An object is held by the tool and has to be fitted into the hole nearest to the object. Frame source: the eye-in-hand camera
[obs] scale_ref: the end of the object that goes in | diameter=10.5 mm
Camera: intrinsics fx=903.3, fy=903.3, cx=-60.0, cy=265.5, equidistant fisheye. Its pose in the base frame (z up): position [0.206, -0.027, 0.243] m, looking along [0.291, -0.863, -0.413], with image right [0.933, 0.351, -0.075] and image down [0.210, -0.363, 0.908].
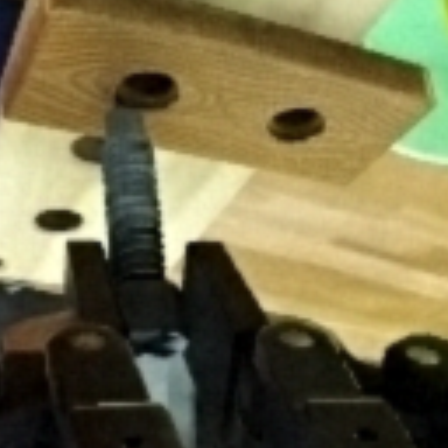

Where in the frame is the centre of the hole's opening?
(147, 92)

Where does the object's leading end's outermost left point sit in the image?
(104, 118)

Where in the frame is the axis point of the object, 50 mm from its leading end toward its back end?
(142, 337)

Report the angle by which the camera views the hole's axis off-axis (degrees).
54°

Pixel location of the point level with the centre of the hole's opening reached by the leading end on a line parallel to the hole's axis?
(123, 109)

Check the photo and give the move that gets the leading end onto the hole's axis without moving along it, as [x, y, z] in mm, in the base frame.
[1.3, 7.7, 0.0]

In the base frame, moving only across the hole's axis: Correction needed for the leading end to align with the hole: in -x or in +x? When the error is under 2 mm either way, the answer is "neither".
neither

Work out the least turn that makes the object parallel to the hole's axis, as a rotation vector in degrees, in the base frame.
[2, -2, 0]

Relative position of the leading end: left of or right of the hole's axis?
Left

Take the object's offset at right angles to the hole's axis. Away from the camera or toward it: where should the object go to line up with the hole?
Toward it

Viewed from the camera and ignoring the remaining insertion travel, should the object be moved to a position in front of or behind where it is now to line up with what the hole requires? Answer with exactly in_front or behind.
in_front

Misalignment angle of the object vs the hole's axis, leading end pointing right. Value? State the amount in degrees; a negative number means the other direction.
-3

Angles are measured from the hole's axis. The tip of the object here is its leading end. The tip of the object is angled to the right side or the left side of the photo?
It is angled to the left side.
